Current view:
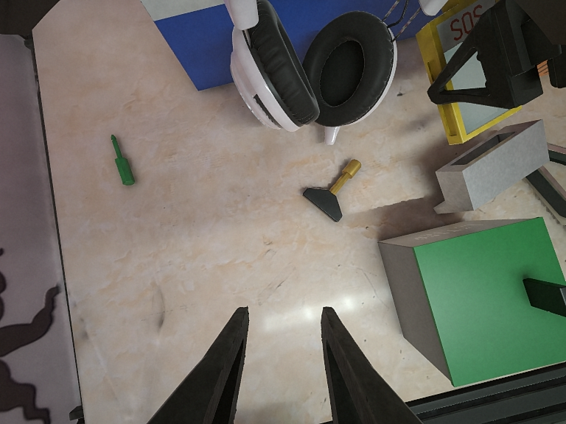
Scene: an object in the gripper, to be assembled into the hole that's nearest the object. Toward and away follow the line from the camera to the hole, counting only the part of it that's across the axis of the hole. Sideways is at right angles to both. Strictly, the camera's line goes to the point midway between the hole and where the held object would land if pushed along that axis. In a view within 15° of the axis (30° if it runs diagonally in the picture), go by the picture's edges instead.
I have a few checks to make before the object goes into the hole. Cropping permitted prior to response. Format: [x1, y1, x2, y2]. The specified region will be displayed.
[326, 0, 566, 240]
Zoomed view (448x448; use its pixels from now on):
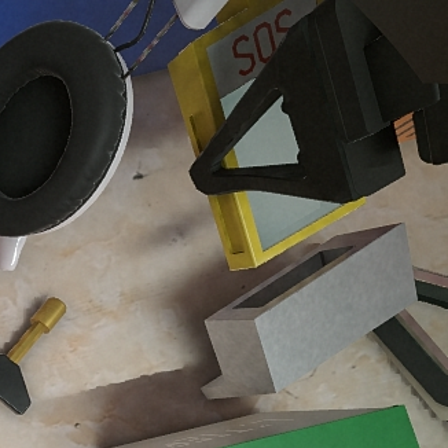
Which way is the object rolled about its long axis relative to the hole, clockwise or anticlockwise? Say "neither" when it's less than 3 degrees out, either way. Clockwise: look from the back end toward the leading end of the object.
Clockwise
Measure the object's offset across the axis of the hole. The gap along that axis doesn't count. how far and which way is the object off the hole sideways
4.9 mm right
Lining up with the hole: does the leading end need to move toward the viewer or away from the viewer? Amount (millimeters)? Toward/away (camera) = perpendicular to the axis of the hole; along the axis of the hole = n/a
Hard to tell from this view: somewhere between 7.0 mm toward and 4.0 mm away. A closer look or another angle would help.
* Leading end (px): (295,238)
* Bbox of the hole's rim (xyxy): [230, 244, 358, 309]
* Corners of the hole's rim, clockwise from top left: (230,309), (320,250), (358,244), (261,307)
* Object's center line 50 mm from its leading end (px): (273,153)
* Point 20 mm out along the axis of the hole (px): (284,247)
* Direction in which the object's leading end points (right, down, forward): [0.50, 0.83, 0.24]
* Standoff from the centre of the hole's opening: 23.3 mm
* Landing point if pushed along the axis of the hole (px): (304,274)
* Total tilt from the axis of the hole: 1 degree
